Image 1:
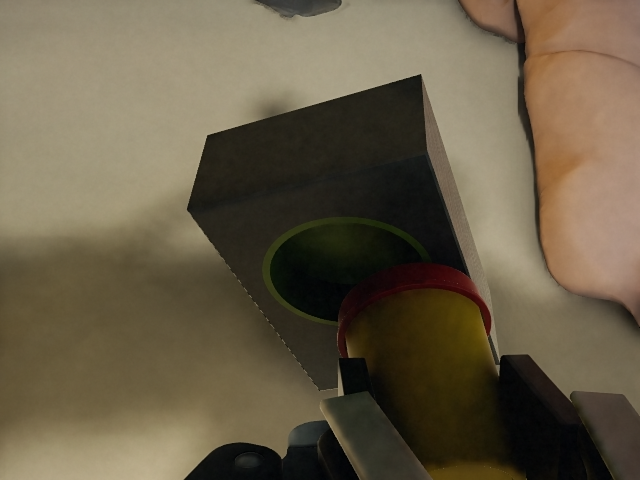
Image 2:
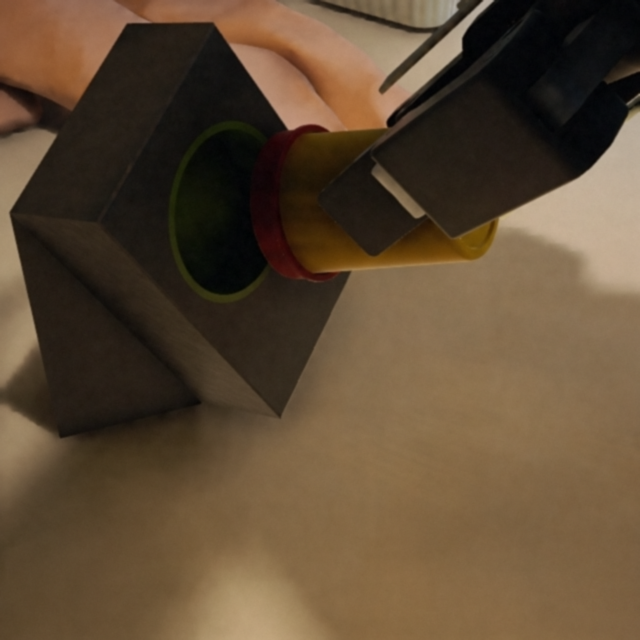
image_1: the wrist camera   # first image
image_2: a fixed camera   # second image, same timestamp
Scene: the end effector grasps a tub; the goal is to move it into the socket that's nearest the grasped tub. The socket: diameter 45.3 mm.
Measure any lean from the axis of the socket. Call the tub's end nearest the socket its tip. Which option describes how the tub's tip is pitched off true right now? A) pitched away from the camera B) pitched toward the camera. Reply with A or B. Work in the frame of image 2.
B

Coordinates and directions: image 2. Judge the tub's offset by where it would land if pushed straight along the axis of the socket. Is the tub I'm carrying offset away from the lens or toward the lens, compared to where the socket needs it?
It's offset away from the lens.

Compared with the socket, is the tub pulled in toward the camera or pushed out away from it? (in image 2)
Pushed out

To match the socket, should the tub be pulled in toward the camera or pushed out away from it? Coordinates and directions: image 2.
Pulled in

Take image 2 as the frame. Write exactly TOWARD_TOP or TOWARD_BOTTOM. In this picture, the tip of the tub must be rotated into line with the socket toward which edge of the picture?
TOWARD_TOP

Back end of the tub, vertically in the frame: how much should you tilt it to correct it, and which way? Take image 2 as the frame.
8°, down

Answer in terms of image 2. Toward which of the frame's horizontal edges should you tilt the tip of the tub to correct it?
Toward the top edge

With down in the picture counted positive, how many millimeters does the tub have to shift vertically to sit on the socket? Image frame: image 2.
3.7 mm

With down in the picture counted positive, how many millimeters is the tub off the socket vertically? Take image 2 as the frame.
-3.7 mm
